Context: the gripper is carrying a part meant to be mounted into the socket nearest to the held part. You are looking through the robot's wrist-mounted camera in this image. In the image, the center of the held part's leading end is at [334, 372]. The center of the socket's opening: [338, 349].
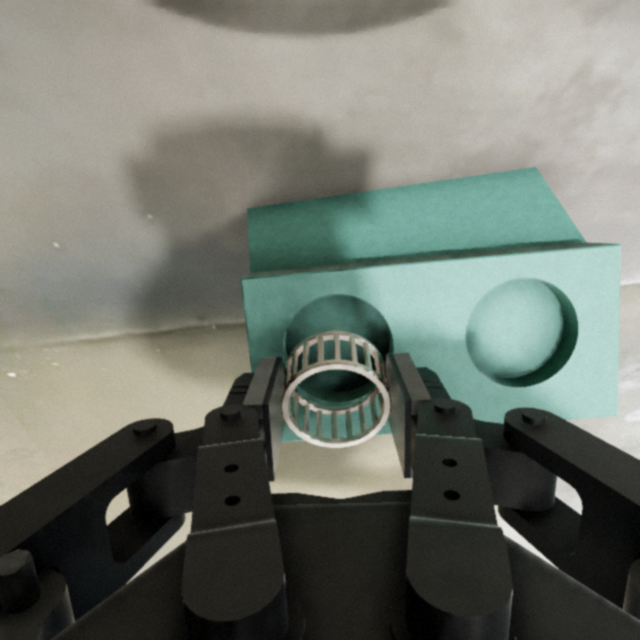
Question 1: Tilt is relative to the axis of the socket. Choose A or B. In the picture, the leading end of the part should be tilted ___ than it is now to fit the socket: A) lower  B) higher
A

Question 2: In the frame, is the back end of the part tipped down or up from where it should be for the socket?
down

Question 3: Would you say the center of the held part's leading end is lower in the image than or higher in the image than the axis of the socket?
Lower

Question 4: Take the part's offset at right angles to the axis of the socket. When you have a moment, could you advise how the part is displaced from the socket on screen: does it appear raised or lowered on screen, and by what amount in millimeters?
Lowered, 6.2 mm

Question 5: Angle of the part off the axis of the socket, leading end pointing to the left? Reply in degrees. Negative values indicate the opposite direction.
1
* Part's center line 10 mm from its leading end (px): [335, 391]
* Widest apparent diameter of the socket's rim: 111 px
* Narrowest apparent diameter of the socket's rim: 107 px
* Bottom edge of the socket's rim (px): [337, 402]
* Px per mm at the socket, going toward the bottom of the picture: 2.8
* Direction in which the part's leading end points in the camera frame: [0.00, -0.51, 0.86]

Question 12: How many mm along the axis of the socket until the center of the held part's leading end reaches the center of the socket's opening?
Hard to tell when looking along the axis: roughly 0 to 16 mm. A look from the side would settle it.
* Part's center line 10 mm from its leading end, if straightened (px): [335, 381]
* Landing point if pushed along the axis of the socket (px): [334, 366]
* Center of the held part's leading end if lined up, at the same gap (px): [338, 354]
